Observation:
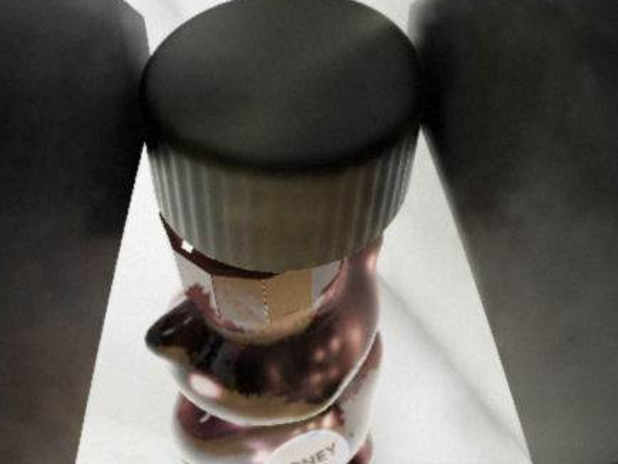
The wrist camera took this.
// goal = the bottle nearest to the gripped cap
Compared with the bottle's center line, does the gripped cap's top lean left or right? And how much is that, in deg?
1° right

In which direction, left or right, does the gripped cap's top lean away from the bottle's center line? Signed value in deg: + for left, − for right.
-1

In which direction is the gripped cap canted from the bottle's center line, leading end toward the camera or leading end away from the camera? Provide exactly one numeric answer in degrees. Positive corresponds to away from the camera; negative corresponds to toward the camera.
1

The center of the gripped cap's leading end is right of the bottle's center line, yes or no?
yes

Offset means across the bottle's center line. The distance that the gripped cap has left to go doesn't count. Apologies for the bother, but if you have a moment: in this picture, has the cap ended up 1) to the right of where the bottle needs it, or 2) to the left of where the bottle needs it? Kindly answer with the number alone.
1

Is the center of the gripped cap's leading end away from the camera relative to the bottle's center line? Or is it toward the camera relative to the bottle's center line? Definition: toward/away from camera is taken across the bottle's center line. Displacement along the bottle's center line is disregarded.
toward

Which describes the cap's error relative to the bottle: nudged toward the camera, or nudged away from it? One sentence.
It's nudged toward the camera.

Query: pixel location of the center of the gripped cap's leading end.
[281, 164]

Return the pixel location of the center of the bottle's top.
[251, 202]

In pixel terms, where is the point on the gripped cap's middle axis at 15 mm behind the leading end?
[280, 91]

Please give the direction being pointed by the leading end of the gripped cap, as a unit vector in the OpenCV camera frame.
[0.03, 0.76, 0.65]

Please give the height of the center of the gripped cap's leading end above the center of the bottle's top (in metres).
0.0224

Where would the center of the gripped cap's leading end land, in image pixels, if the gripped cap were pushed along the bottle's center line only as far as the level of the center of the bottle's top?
[286, 250]
